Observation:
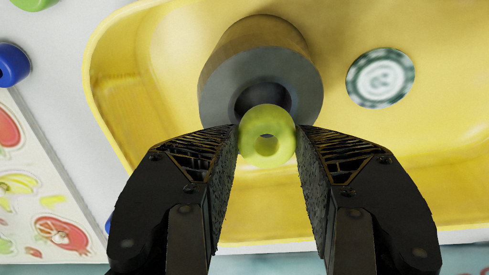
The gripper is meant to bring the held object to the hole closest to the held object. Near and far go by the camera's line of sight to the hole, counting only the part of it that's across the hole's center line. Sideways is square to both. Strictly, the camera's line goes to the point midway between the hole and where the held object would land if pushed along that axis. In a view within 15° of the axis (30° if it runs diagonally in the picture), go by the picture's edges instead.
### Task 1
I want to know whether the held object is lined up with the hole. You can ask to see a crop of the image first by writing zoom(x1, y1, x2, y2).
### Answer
zoom(200, 80, 340, 220)
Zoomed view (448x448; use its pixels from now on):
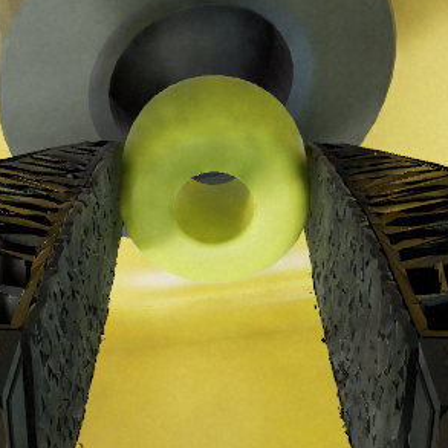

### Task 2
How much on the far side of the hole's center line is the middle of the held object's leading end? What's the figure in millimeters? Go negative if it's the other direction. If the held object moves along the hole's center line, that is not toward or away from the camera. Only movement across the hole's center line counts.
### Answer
6.3
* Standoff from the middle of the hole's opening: 8.2 mm

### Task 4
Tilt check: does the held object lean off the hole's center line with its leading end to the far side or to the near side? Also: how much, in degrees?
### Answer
Far side, 14°

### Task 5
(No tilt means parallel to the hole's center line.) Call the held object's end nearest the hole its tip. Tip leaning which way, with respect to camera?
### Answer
Away from the camera.
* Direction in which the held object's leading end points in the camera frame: [0.06, -0.46, 0.88]
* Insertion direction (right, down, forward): [-0.18, -0.60, 0.78]
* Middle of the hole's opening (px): (202, 88)
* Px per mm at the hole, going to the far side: 5.1

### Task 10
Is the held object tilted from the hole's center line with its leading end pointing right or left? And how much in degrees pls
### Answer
Right, 9°

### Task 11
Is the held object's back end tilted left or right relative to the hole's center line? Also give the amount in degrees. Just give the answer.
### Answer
Left, 9°
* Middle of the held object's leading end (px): (213, 150)
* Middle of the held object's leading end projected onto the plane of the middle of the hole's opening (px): (202, 122)
